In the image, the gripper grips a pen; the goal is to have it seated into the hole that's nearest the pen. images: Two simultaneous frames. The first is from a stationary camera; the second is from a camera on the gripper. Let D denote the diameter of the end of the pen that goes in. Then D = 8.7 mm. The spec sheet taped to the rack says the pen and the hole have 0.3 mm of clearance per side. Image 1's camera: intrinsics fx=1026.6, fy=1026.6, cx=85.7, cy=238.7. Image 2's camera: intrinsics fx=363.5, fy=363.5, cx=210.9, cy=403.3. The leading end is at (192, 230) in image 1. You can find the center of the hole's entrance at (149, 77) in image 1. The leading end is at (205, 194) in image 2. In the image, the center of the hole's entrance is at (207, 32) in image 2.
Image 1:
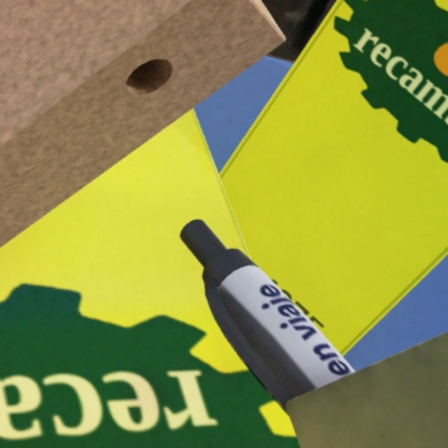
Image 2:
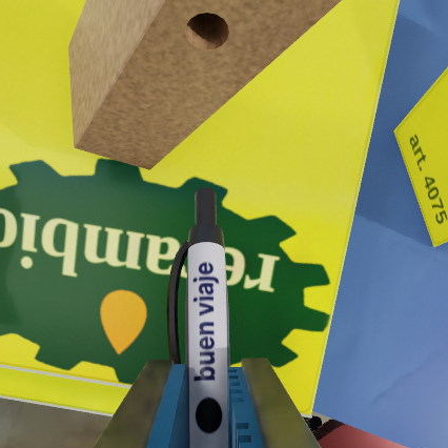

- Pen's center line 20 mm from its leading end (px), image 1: (255, 306)
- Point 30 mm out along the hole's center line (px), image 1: (219, 204)
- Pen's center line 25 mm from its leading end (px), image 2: (206, 290)
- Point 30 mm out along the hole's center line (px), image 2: (207, 184)
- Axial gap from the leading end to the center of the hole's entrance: 28.8 mm
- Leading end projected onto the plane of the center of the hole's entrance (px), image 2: (205, 63)
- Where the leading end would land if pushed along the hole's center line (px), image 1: (129, 109)
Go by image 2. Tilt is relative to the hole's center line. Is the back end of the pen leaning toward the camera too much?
Yes
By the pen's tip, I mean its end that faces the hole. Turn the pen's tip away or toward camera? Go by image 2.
toward
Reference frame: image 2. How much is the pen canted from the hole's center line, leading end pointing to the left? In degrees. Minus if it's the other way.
+1
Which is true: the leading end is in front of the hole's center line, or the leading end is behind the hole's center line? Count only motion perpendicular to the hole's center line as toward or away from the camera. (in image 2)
Behind
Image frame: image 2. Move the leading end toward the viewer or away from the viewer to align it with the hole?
Toward
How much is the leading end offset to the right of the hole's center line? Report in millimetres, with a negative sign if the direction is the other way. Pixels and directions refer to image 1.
-6.2
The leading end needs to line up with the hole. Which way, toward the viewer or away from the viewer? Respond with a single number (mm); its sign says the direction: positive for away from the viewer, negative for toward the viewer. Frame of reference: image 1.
-6.2
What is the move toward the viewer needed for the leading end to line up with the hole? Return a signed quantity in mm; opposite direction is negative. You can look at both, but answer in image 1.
+6.2
